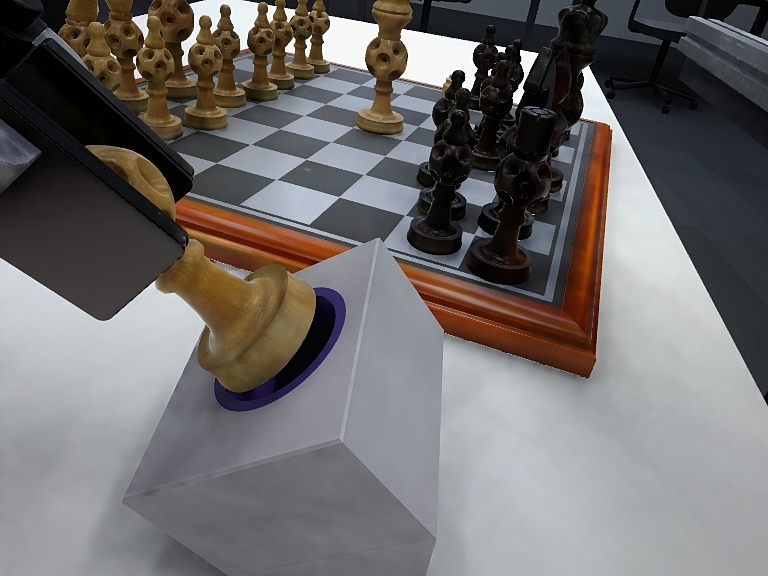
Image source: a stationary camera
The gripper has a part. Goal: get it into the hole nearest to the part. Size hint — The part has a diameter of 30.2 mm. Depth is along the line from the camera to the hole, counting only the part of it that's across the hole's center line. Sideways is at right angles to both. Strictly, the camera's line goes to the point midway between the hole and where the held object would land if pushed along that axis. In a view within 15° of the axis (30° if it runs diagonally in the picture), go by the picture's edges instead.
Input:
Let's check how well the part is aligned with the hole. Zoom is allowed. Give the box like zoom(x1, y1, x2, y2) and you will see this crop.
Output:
zoom(140, 160, 440, 460)
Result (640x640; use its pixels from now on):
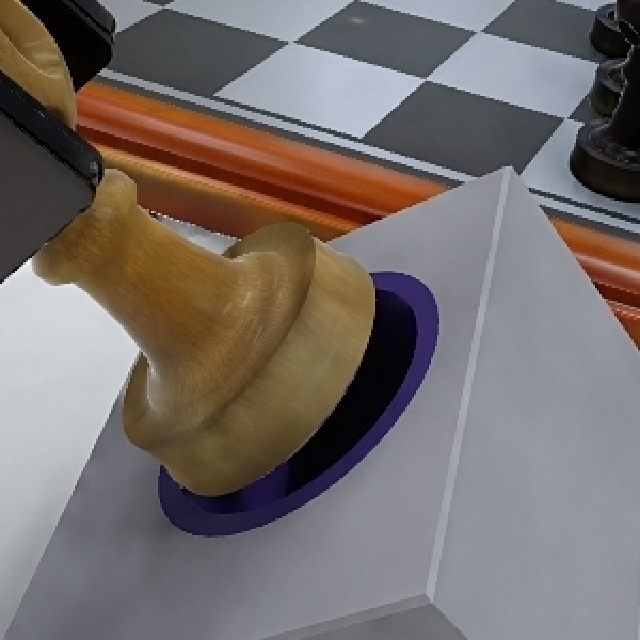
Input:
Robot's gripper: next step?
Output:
Tilt the part's tail end 9 degrees to the right, pivoting on its leading end. Shift the part 2.1 mm further from the camera. Then push it straight in.
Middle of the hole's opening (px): x=295, y=394
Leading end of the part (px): x=278, y=377
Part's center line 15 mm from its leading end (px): x=174, y=299
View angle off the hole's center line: 61 degrees
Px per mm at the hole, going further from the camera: 4.3
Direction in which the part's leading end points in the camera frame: [0.61, 0.58, 0.54]
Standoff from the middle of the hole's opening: 4.2 mm
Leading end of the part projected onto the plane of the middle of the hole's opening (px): x=301, y=401
